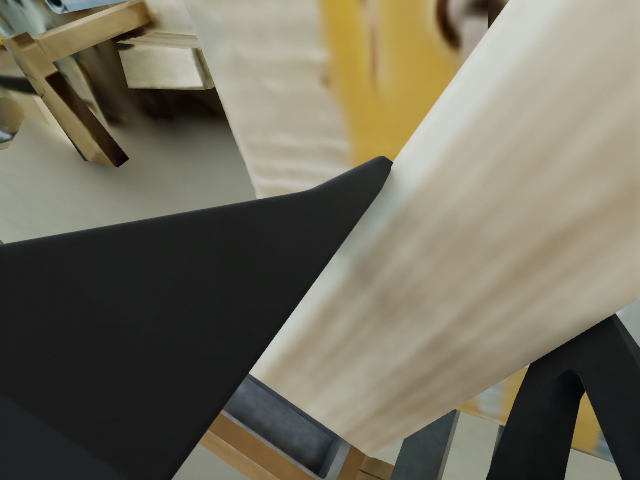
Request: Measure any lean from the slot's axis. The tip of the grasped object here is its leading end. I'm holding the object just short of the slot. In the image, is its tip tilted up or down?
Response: Down
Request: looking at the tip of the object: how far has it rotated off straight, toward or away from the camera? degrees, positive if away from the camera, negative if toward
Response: -8°
